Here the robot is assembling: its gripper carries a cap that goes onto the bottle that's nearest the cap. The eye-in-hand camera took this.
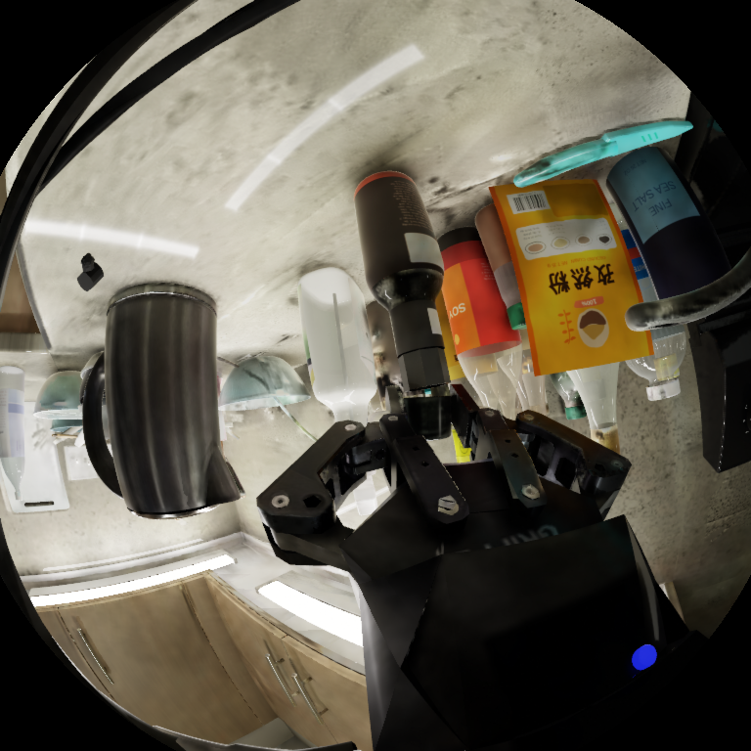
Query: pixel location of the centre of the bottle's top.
x=427, y=387

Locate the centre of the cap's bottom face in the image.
x=423, y=396

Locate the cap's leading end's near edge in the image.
x=422, y=397

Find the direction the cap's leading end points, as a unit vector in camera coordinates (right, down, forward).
[-0.04, -1.00, 0.06]

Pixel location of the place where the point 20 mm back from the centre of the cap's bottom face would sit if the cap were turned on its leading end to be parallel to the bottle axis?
x=429, y=429

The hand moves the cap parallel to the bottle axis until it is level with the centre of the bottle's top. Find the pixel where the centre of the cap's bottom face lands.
x=421, y=388

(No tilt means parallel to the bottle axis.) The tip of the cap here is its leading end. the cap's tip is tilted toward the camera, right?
yes

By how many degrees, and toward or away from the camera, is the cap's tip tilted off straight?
2.8 degrees, toward the camera.

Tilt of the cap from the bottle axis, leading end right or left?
Right

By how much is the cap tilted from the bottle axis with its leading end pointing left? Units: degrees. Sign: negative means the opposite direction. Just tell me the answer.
-8.2

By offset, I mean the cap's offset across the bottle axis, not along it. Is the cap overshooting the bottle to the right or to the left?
left

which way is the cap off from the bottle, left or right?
left
